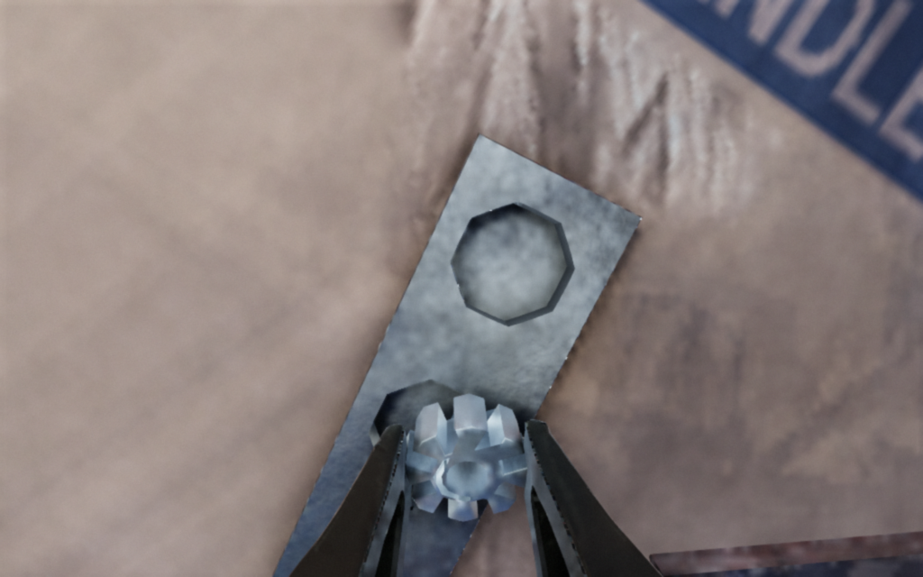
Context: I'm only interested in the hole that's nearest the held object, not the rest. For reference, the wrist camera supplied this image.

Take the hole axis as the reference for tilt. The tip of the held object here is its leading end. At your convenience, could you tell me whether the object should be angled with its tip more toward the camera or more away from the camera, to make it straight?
Away
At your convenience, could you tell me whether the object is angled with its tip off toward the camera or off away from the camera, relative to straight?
Toward
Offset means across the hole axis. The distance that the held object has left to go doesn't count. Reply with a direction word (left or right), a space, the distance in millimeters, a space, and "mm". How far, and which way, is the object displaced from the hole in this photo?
right 10.5 mm
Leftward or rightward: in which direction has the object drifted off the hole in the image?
Rightward
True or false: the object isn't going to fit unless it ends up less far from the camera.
False
